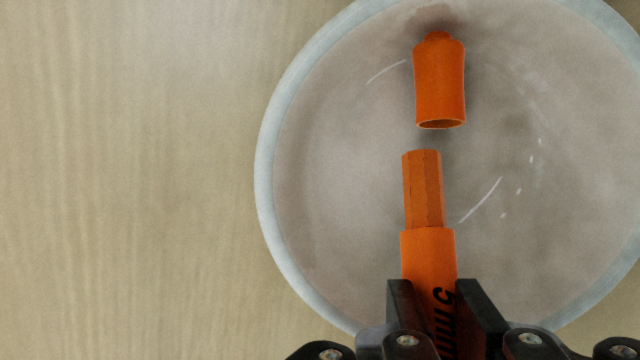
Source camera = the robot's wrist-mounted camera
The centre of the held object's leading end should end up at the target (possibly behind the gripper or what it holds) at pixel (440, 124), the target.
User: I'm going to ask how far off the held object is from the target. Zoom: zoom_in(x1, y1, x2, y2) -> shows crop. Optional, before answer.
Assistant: zoom_in(300, 70, 490, 260)
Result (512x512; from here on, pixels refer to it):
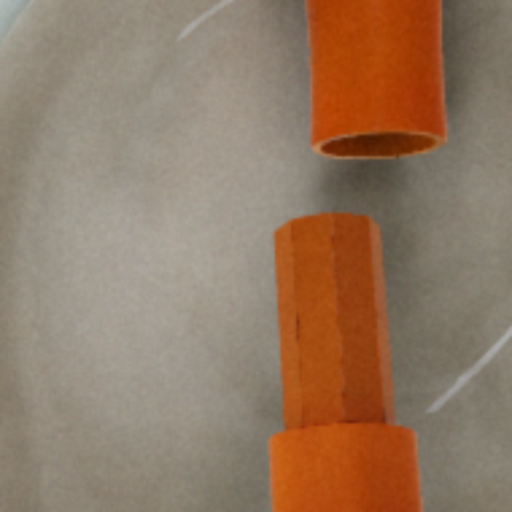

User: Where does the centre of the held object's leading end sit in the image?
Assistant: [326, 230]

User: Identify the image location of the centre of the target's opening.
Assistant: [378, 145]

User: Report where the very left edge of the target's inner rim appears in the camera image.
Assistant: [320, 148]

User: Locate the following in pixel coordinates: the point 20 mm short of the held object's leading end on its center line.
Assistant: [336, 381]

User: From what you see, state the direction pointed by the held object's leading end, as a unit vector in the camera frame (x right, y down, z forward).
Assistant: [-0.01, -0.96, 0.29]

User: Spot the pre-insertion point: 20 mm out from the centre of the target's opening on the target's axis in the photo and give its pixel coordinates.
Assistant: [383, 296]

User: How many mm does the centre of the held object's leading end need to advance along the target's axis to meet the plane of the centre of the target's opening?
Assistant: 11.6 mm

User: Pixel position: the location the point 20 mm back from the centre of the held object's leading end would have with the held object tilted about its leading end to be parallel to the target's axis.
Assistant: [331, 385]

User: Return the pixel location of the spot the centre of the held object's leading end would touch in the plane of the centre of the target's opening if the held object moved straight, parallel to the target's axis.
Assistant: [323, 141]

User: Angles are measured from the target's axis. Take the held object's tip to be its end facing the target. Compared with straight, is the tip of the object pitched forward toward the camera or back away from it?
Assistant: The tip is pitched back away from the camera.

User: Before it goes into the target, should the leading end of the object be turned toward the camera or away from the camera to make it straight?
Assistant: toward

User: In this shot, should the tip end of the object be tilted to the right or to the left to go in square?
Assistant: It should be tilted to the right.

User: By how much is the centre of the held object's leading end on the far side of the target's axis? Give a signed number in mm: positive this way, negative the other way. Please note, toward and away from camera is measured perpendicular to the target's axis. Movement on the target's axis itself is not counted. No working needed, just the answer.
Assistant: -4.5

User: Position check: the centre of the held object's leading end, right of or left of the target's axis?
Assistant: left

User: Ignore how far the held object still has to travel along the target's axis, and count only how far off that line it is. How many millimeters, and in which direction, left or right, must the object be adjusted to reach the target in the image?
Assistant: 6.9 mm, right

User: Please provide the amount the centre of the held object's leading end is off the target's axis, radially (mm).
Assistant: 8.2

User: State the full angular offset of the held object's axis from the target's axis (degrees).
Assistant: 10.4
